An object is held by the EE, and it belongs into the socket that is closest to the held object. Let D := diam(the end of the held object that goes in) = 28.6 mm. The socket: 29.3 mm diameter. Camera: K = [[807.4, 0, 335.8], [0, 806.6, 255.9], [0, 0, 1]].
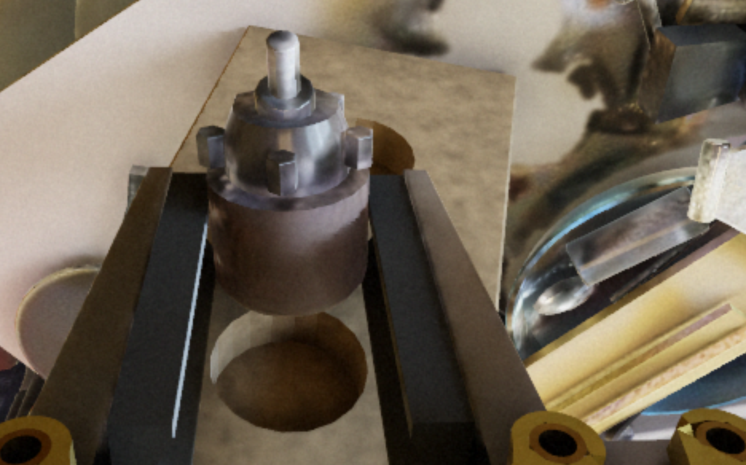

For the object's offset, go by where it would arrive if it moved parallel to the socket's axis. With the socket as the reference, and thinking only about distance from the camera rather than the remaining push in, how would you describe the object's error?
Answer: Further from the camera than the target

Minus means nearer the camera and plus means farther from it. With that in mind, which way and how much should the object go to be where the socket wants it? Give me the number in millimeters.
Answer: -14.9 mm

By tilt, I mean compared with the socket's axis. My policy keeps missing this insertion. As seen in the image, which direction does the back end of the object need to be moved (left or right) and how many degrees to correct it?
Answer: Right, 5 degrees

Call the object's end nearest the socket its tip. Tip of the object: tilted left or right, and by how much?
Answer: Right by 5°

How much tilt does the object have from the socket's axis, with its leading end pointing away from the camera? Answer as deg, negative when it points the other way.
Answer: -12

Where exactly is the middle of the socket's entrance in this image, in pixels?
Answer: (289, 363)

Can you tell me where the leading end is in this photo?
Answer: (291, 275)

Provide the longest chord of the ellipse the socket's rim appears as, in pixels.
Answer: 157

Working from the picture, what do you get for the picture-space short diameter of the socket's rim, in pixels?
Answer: 127

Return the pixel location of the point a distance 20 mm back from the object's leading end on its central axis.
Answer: (288, 184)

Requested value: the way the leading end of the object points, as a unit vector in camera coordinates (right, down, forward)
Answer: [0.00, 0.83, 0.56]

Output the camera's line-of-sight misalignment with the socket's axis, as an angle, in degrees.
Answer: 36

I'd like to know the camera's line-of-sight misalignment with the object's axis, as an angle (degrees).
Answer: 55

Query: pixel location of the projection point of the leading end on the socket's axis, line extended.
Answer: (291, 336)

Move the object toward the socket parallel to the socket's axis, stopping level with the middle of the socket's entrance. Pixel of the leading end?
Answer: (289, 303)
